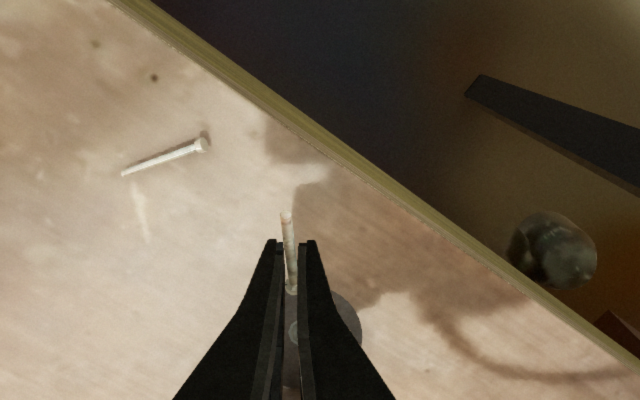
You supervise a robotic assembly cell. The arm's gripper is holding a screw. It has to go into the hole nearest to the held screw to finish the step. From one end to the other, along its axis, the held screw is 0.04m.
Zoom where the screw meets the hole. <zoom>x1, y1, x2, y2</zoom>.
<zoom>230, 220, 410, 400</zoom>
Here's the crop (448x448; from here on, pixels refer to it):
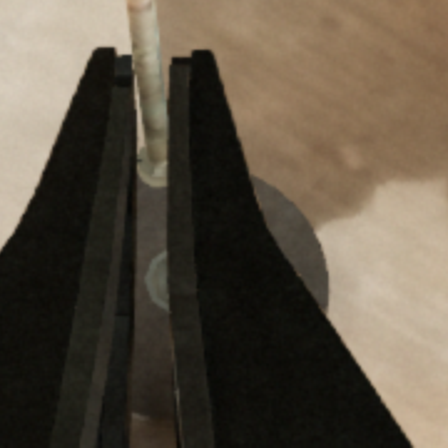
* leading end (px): (160, 169)
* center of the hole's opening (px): (184, 279)
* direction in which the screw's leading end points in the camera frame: [0.03, 0.67, 0.74]
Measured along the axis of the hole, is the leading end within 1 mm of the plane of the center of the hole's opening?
no
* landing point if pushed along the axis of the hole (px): (166, 245)
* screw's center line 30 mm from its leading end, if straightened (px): (150, 32)
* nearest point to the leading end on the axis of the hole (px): (180, 203)
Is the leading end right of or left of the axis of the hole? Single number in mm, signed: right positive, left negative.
-2.5
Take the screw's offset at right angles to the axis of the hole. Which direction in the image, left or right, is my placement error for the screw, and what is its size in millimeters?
Left, 2.5 mm
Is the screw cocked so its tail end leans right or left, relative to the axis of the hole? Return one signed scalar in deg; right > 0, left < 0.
-1
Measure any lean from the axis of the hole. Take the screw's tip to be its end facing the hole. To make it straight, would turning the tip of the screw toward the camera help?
Yes
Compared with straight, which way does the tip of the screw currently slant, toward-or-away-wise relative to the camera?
Away from the camera
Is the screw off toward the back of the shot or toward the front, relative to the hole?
Toward the back
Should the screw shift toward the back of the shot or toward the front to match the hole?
Toward the front
